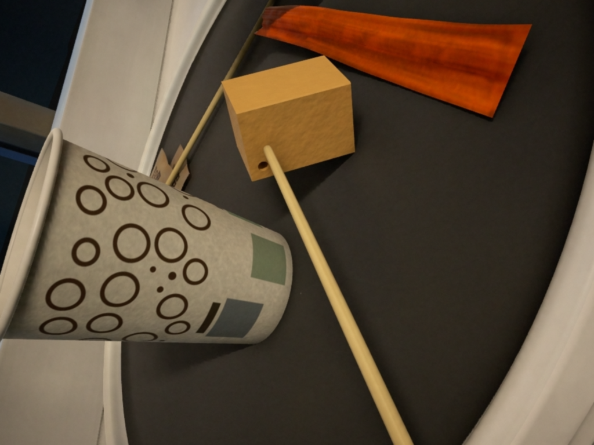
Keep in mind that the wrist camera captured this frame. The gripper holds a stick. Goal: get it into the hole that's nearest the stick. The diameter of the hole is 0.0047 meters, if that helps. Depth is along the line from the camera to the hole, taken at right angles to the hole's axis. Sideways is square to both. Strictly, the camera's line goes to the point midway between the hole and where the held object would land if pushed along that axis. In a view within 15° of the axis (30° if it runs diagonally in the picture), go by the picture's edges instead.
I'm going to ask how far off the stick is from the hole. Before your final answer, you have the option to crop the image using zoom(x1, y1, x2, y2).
zoom(210, 100, 310, 200)
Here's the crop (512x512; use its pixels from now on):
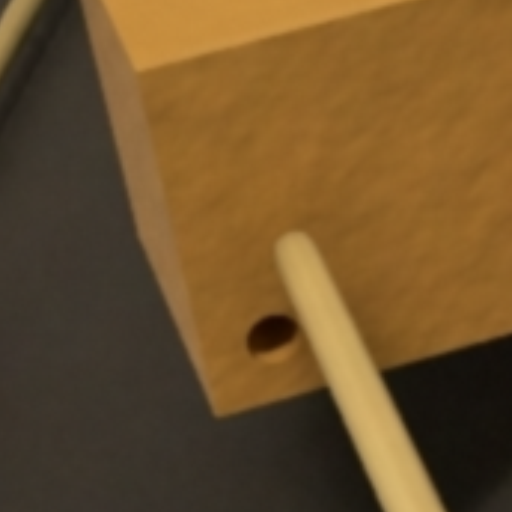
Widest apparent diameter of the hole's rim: 57 px
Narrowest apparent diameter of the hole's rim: 47 px
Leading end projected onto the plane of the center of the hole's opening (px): (285, 231)
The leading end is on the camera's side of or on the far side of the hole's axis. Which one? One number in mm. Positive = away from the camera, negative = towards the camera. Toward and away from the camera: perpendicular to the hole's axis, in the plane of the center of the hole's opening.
-8.9
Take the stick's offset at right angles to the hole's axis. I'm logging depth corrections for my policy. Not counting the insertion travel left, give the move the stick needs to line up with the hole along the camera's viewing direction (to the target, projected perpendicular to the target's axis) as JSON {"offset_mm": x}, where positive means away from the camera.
{"offset_mm": 8.9}
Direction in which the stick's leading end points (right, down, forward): [-0.33, -0.72, 0.62]
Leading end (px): (290, 242)
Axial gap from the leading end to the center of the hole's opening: 1.8 mm
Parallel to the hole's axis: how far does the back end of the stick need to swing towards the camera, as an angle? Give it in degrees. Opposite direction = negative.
+10
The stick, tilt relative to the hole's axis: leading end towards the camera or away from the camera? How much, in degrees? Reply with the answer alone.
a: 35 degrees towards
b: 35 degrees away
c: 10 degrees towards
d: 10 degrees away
c
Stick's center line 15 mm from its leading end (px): (346, 363)
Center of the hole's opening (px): (274, 338)
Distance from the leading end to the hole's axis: 10.1 mm
